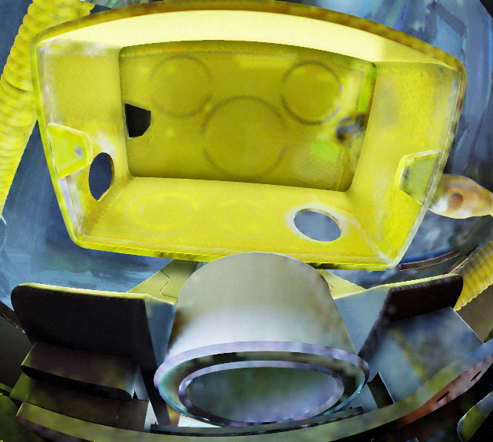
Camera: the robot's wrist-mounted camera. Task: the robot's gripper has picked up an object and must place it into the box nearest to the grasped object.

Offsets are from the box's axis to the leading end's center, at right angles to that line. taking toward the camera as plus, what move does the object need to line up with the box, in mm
+34 mm
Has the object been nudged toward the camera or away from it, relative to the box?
Away from it
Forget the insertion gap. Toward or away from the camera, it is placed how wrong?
Too far away from the camera
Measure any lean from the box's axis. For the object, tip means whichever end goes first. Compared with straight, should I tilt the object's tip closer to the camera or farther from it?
Closer to the camera.
